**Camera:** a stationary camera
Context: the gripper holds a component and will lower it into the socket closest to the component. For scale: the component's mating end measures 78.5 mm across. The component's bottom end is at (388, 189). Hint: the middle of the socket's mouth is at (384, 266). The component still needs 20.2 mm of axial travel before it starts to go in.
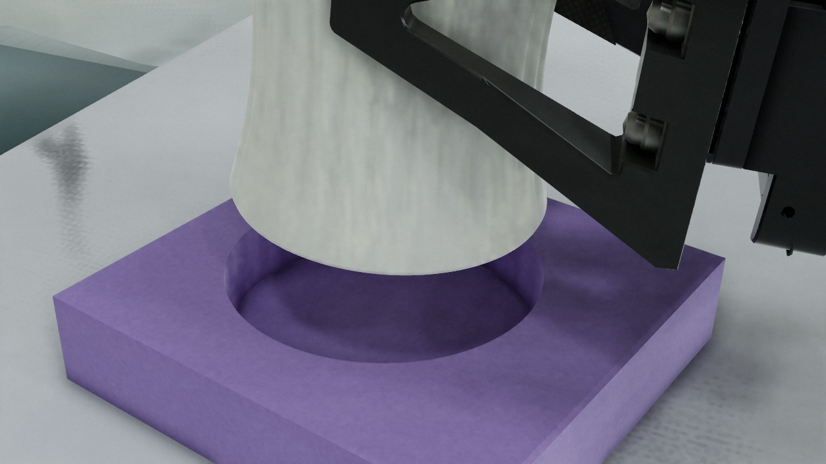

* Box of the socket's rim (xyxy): [223, 190, 543, 362]
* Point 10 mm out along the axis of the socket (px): (384, 232)
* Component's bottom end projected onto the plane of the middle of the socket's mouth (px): (388, 257)
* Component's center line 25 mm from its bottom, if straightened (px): (389, 96)

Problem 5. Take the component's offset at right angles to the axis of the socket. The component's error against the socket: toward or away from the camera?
Away

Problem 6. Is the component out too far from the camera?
Yes

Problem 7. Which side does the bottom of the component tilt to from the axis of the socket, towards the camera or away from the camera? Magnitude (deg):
Away, 1°

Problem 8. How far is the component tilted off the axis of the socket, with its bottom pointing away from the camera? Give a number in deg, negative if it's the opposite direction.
+1

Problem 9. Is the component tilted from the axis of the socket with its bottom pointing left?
Yes

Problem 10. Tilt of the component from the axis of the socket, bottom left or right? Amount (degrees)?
Left, 4°
